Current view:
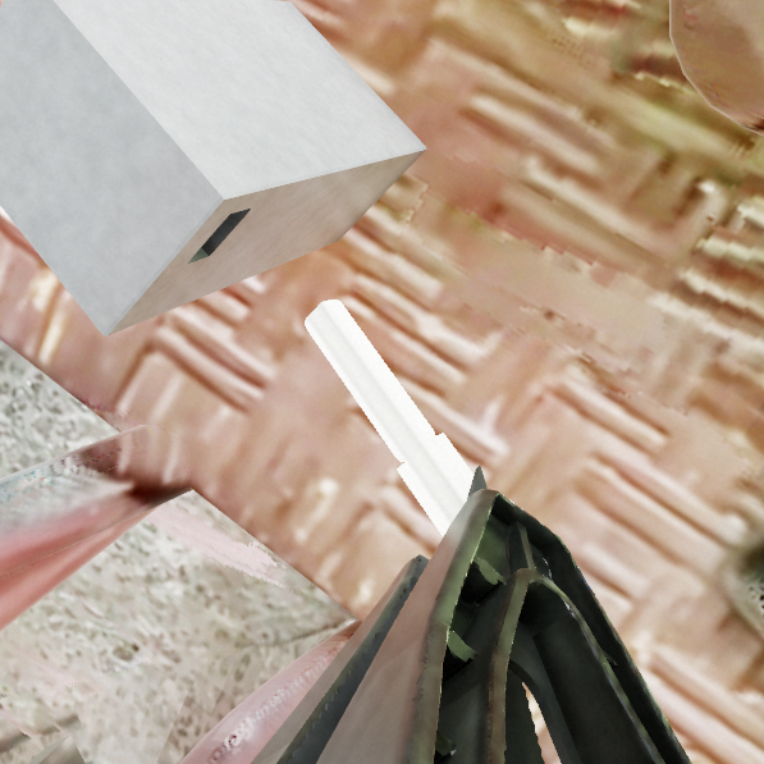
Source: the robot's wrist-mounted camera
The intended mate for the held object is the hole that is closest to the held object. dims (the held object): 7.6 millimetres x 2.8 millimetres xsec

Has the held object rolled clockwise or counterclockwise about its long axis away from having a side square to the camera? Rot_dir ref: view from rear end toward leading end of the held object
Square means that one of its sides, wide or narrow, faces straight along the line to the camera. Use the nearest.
counterclockwise
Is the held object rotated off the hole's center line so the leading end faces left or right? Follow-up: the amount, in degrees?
right, 5 deg
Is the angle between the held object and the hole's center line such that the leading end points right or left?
right
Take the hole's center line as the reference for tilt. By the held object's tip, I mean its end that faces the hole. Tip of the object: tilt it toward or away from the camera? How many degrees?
Toward, 10°
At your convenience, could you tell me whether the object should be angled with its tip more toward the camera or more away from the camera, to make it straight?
Toward
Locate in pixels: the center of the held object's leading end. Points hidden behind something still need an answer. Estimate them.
[319, 309]
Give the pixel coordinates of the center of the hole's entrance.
[219, 235]
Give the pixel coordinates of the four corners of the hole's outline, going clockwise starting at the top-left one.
[229, 214], [252, 207], [209, 256], [186, 264]
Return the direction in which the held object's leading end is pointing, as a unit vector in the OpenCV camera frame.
[-0.56, -0.74, 0.37]
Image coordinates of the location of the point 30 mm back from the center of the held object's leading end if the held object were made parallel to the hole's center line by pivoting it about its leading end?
[463, 476]
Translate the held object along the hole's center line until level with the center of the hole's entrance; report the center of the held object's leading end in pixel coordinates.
[240, 218]
